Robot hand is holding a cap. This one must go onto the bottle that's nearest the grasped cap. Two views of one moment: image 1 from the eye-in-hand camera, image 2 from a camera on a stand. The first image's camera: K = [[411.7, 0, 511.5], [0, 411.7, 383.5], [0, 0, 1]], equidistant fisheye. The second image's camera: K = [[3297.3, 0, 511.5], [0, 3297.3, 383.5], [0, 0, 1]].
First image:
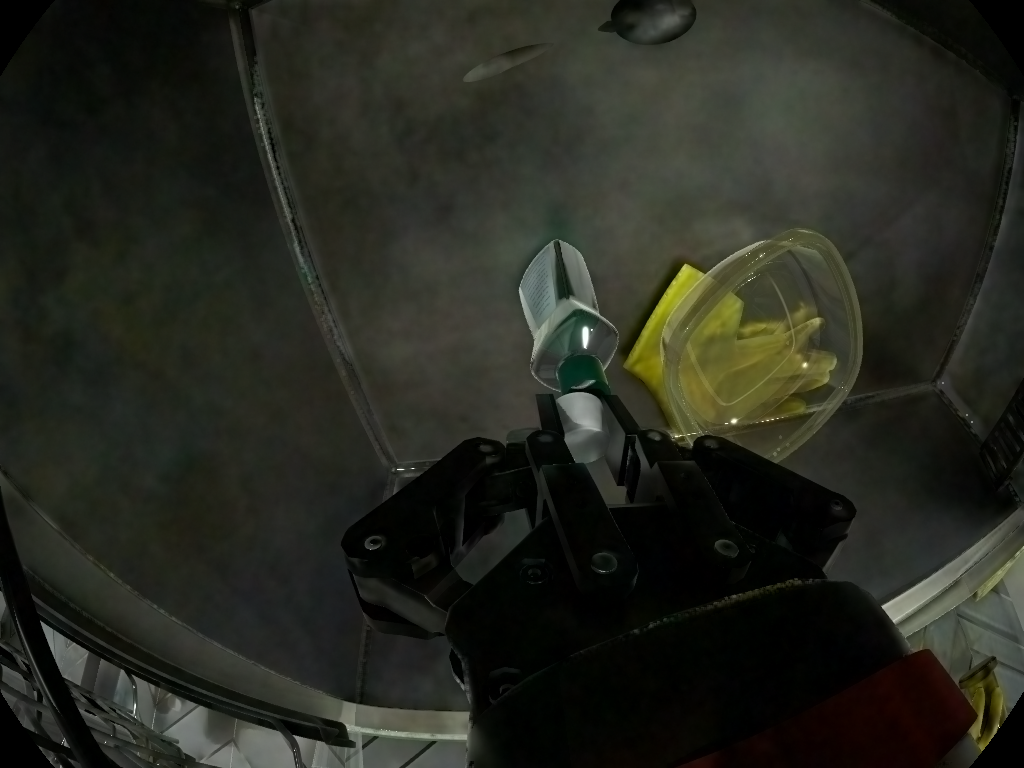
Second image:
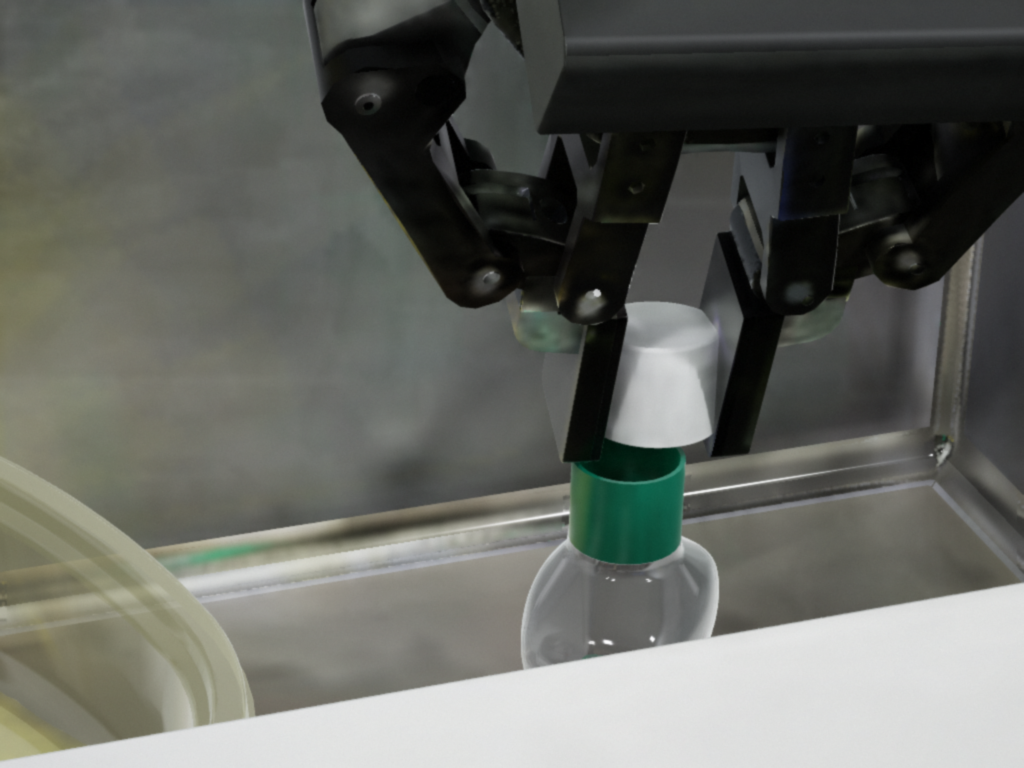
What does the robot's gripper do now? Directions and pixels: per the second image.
Swing the cap's back end 4 degrees nearer to the camera, pivoting on its leading end. Move the cap 4 mm to the left and 5 mm nearer to the camera. Then guide it straight on.
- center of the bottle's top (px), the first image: (587, 397)
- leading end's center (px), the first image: (575, 411)
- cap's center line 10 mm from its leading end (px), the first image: (578, 430)
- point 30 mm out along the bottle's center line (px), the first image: (601, 452)
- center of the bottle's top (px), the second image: (628, 456)
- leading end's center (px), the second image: (653, 421)
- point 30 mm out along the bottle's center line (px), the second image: (636, 303)
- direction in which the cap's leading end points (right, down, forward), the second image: [-0.02, 0.92, 0.40]
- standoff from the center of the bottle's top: 4 mm
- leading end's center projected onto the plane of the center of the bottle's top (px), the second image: (652, 443)
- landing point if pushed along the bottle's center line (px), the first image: (573, 404)
